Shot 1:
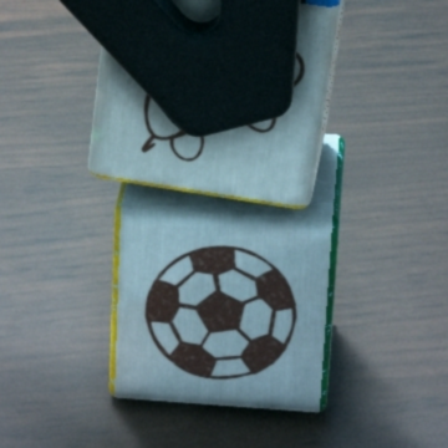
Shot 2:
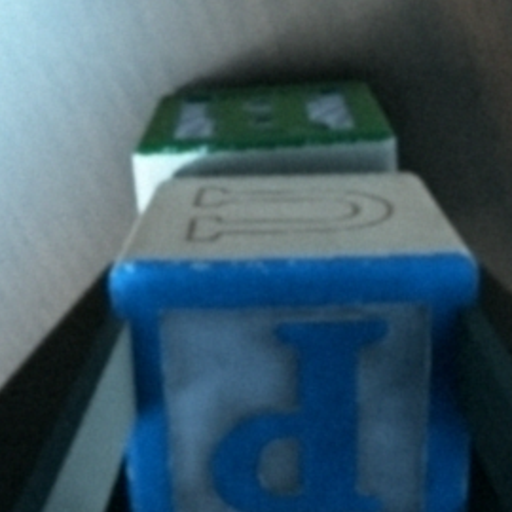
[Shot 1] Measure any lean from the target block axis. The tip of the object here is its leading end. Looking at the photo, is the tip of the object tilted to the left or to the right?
To the left.
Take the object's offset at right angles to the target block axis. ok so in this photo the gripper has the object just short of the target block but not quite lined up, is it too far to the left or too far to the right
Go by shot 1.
too far to the left
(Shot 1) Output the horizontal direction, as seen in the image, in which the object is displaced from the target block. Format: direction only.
left
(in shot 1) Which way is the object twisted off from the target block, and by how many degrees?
Clockwise, 3°
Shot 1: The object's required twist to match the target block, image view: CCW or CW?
CCW
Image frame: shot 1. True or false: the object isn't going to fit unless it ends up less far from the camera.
False
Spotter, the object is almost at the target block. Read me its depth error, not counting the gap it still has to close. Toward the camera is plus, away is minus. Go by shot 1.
+1.6 mm
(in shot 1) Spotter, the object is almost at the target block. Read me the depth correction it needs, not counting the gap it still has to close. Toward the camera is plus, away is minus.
-1.6 mm
